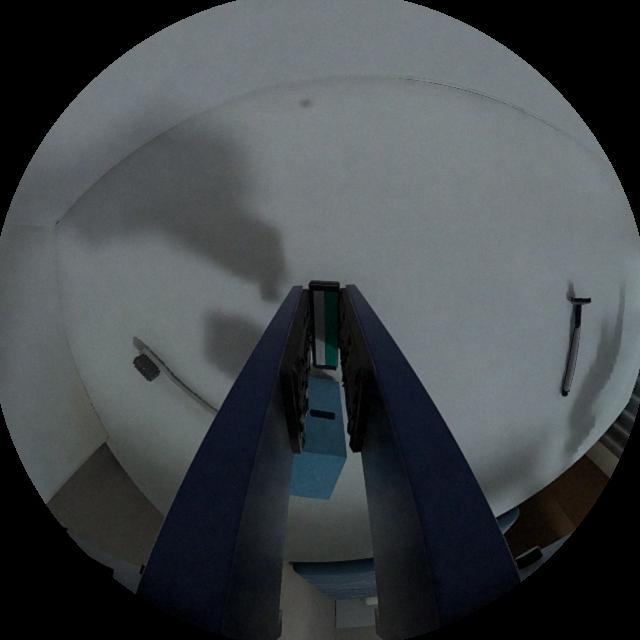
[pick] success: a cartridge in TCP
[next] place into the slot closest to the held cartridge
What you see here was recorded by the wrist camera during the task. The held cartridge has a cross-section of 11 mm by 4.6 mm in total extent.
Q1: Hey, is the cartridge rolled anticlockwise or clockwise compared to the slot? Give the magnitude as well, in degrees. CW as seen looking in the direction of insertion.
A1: 9° clockwise
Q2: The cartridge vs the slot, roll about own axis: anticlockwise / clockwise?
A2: Clockwise
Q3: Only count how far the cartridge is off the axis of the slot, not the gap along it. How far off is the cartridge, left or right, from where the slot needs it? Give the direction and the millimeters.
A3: 3.8 mm left
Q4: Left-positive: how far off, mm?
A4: 3.8 mm
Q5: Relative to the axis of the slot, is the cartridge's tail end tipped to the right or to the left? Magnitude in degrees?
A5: 10° left
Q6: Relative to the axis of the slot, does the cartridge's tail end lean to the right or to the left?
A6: Left
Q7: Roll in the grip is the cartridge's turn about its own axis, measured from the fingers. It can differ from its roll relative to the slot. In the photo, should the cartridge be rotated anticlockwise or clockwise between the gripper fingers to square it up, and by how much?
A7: It should be rotated 12° anticlockwise between the fingers.
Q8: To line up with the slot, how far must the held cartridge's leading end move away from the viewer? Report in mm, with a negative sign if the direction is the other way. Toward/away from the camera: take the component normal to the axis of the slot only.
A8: -1.4
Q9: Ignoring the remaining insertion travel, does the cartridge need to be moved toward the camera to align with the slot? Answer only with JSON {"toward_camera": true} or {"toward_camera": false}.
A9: {"toward_camera": true}
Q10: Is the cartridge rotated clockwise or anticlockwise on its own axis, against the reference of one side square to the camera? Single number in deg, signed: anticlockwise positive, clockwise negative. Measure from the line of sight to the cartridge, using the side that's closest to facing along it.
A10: -11
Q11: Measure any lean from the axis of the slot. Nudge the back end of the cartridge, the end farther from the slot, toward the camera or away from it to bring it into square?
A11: Away from it
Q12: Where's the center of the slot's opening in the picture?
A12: [322, 414]
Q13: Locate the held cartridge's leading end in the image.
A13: [325, 366]
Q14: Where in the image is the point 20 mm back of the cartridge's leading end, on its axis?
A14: [324, 327]
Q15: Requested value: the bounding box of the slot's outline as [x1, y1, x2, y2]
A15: [309, 409, 335, 420]
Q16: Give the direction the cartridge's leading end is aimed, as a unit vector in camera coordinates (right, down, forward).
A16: [0.03, 0.87, 0.49]
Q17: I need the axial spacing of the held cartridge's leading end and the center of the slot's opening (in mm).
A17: 24.4
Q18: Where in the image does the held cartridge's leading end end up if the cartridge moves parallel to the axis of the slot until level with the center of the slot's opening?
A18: [315, 411]
